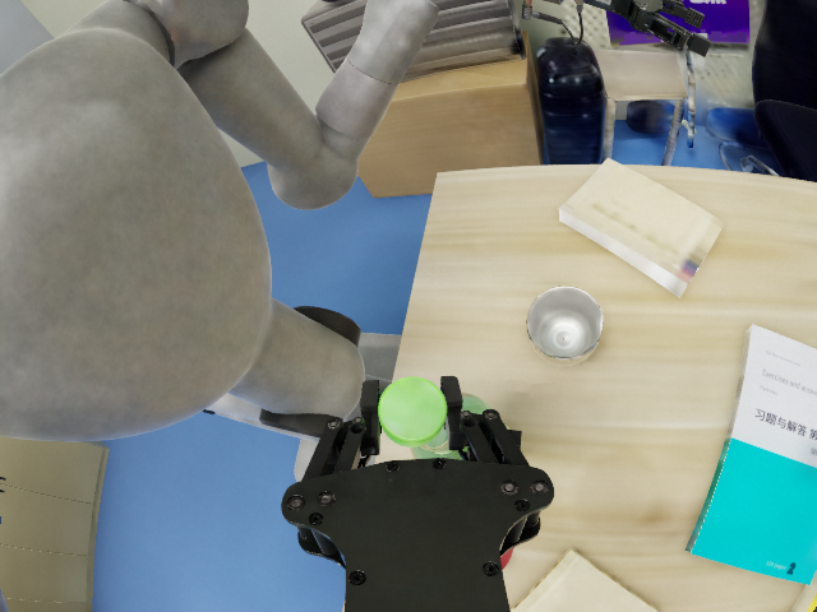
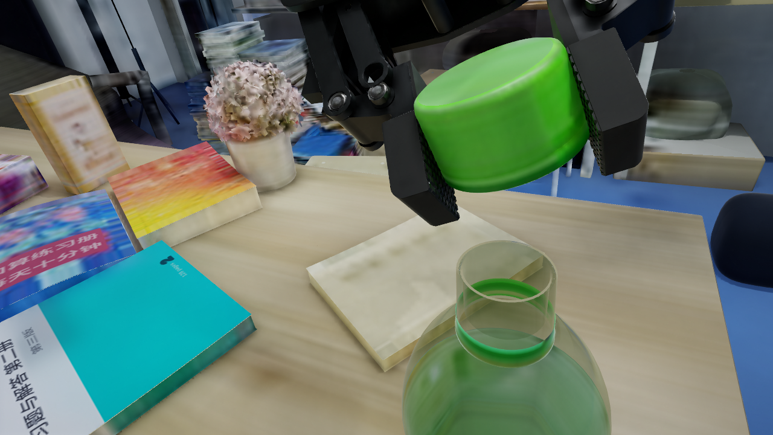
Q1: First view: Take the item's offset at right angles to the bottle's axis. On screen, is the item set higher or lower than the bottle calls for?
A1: higher

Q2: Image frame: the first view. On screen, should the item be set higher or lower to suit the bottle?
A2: lower

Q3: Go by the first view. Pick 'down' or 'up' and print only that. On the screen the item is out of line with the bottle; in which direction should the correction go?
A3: down

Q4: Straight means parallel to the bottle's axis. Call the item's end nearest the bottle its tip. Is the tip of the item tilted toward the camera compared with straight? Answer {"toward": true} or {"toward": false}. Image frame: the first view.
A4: {"toward": false}

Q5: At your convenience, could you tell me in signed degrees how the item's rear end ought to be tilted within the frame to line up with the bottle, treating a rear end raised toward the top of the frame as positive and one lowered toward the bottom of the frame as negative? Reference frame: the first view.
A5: -10°
